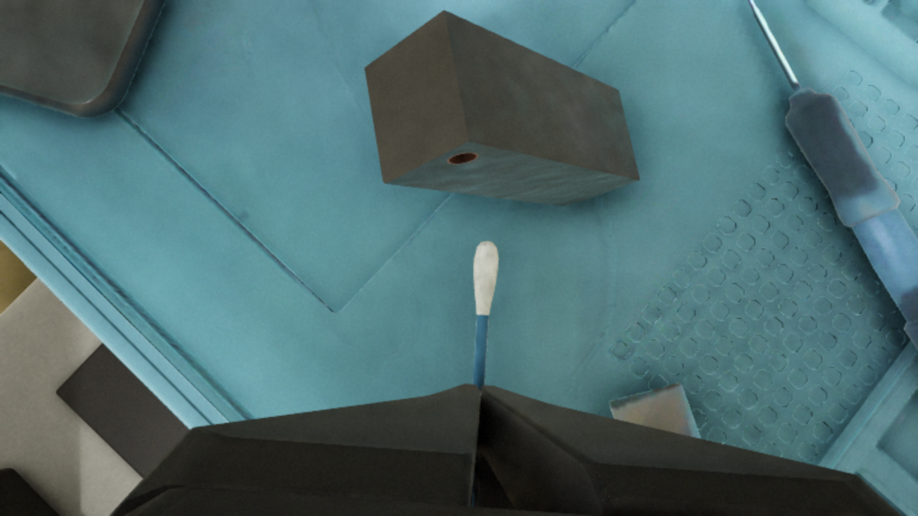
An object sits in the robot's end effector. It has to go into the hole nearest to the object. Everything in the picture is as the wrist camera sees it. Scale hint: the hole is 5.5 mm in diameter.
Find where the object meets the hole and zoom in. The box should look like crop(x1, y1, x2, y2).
crop(350, 80, 630, 360)
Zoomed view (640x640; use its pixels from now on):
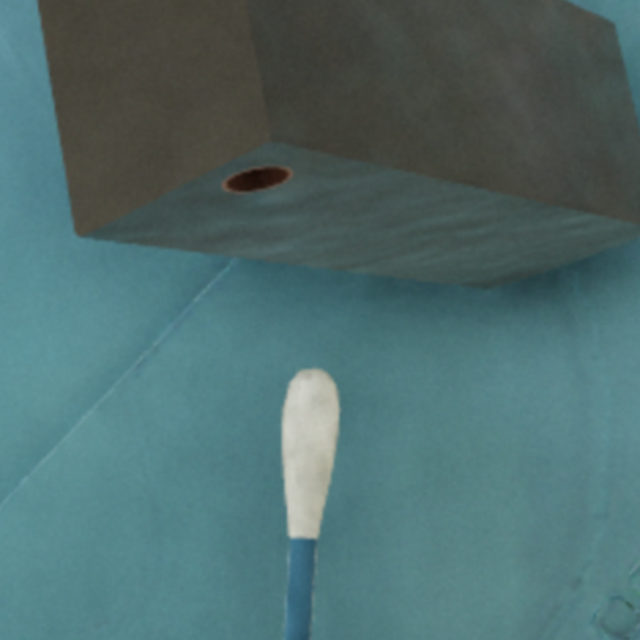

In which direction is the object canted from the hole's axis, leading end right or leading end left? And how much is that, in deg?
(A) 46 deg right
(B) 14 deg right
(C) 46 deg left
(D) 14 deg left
B

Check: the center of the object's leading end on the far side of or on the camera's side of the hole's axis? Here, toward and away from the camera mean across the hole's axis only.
far side

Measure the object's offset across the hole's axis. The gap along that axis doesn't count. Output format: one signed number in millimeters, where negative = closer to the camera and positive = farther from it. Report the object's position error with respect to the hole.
2.1

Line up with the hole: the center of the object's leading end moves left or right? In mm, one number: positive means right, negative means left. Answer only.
-1.7

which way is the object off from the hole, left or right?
right
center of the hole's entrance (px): (257,179)
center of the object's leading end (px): (313,368)
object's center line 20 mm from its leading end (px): (298,605)
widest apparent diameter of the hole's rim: 64 px
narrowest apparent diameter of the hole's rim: 21 px
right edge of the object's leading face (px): (337,369)
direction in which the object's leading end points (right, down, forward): [0.07, -0.98, 0.17]
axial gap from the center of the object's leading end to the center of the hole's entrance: 16.7 mm
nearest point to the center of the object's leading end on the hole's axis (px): (292,367)
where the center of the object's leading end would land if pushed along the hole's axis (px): (278,183)
